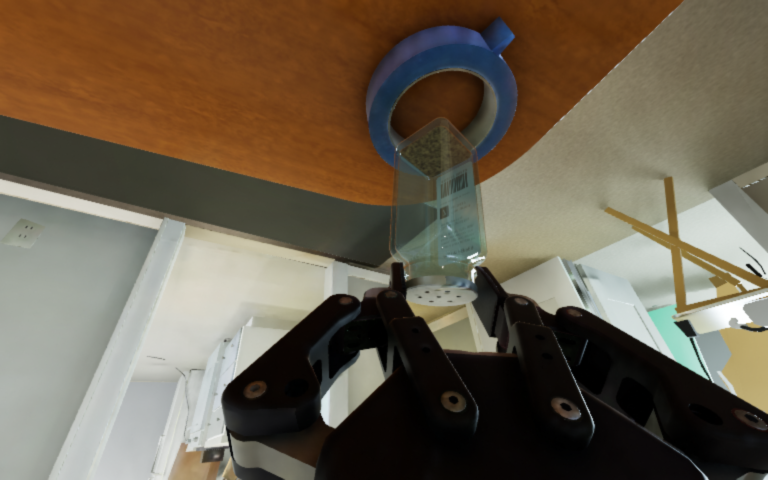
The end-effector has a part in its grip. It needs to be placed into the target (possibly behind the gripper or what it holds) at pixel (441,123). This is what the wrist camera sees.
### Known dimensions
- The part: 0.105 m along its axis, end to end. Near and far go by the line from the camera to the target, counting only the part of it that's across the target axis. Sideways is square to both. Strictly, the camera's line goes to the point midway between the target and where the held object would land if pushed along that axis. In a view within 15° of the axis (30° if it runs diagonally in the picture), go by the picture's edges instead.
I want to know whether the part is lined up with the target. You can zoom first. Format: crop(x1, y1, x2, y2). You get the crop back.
crop(310, 0, 730, 420)
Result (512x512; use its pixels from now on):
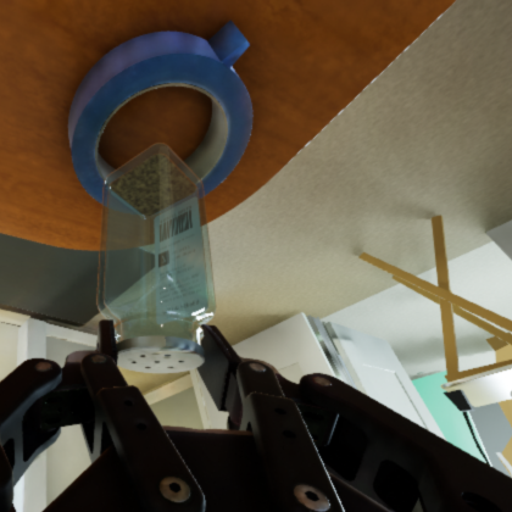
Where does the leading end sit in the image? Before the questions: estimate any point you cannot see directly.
(152, 180)
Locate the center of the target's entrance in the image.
(160, 150)
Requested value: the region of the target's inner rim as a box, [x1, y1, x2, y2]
[97, 85, 225, 199]
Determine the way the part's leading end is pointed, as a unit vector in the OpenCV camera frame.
[0.06, -0.89, 0.45]
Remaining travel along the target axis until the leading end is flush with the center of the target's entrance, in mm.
27 mm
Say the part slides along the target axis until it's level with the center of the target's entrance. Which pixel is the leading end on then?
(145, 152)
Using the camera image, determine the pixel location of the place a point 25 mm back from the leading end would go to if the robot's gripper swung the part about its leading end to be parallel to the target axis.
(161, 211)
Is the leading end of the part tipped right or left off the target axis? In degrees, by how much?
Right, 10.3°
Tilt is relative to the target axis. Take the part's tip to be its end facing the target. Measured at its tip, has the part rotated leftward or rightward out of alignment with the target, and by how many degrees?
Rightward, 10.3°
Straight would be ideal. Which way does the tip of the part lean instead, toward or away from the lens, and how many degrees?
Toward the lens, 3.5°
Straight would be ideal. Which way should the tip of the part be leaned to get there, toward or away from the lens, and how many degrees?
Away from the lens, 3.5°
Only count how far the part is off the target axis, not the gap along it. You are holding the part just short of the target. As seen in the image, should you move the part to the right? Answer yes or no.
Yes
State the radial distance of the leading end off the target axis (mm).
9 mm
